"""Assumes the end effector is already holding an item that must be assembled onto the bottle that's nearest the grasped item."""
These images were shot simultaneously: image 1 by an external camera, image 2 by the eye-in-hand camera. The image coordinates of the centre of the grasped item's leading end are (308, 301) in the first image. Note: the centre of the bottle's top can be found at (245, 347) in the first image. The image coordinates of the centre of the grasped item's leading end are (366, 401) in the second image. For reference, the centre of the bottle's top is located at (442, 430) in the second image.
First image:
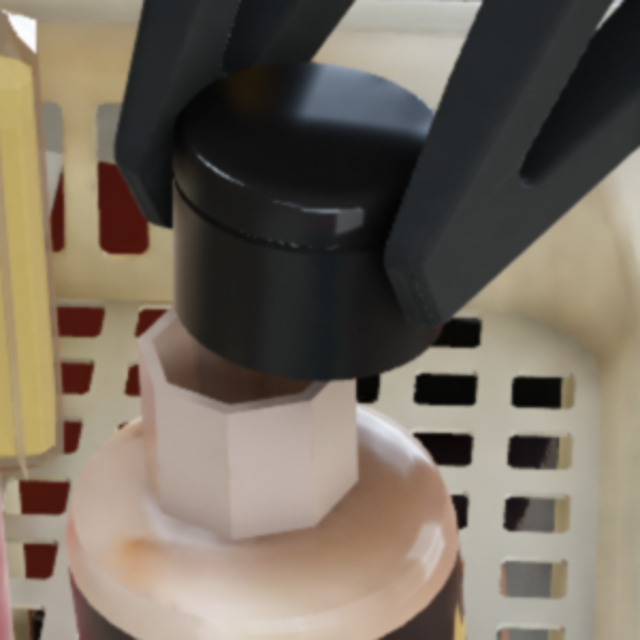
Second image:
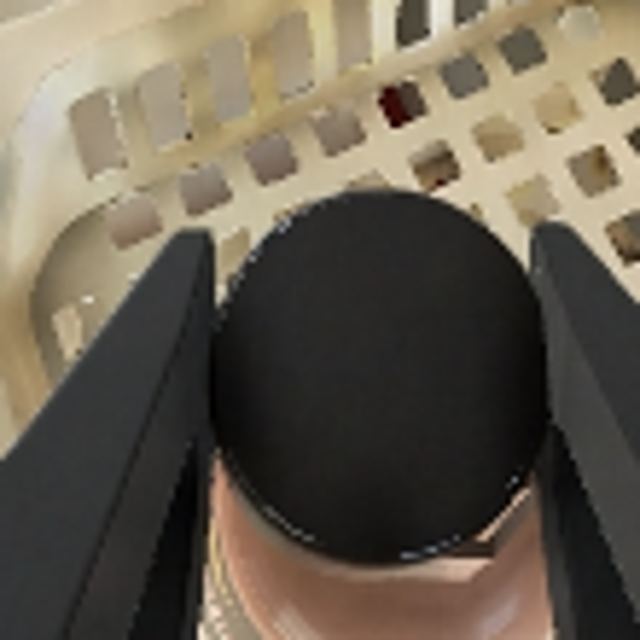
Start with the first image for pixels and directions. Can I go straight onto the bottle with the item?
Not yet. Swing the item's top 6° to the left, pivoting on its lower end. Move the item 6.3 mm to the left and 4.6 mm away from the viewer. Then slide it straight on.
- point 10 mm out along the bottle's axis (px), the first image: (242, 264)
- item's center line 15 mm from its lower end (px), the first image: (321, 170)
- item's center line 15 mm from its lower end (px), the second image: (368, 375)
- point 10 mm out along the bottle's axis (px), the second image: (457, 407)
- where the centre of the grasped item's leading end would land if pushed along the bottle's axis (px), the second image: (358, 422)
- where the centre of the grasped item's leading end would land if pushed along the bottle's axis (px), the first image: (310, 373)

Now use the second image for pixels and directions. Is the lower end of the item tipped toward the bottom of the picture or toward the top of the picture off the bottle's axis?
up

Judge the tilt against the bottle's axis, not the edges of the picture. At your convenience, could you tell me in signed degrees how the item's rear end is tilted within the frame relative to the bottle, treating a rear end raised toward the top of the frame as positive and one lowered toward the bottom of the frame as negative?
-4°

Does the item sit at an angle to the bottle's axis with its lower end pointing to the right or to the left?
right
